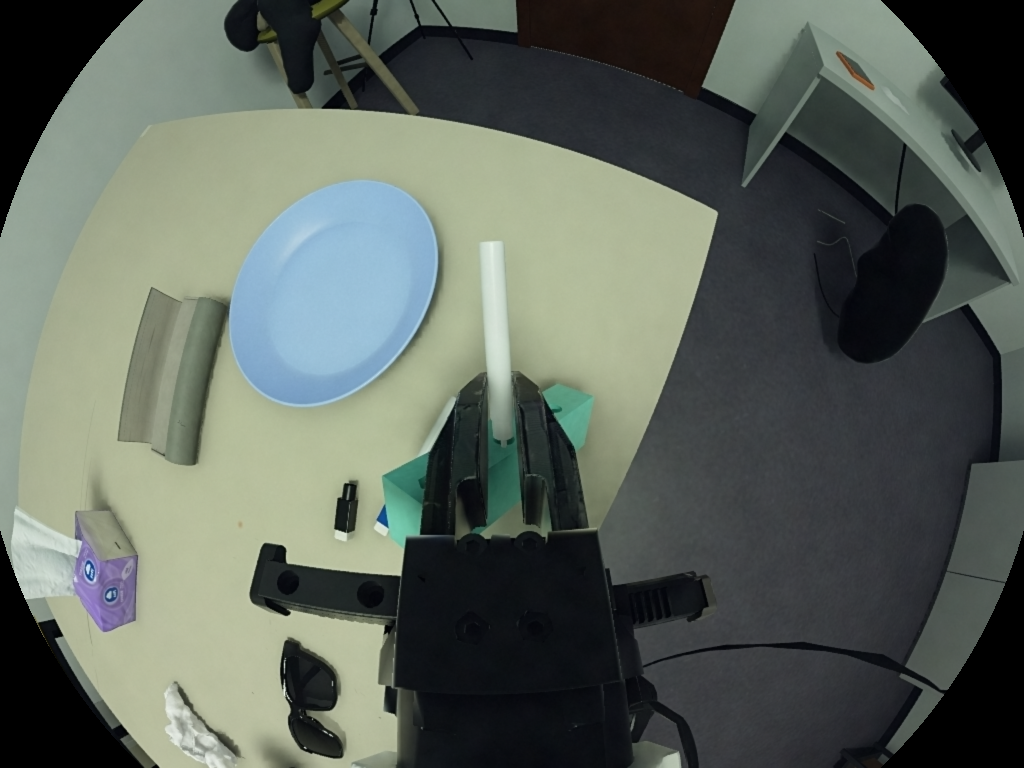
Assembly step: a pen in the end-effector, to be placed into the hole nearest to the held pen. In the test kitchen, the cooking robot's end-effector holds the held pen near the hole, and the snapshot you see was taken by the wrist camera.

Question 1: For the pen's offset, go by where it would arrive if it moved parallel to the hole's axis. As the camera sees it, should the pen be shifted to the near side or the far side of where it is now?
the far side
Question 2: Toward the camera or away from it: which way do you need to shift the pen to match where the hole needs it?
Away
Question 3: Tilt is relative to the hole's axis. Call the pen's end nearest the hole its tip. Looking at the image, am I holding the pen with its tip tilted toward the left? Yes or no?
No
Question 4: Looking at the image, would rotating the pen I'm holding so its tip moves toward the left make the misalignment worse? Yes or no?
No
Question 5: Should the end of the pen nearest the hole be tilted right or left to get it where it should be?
left
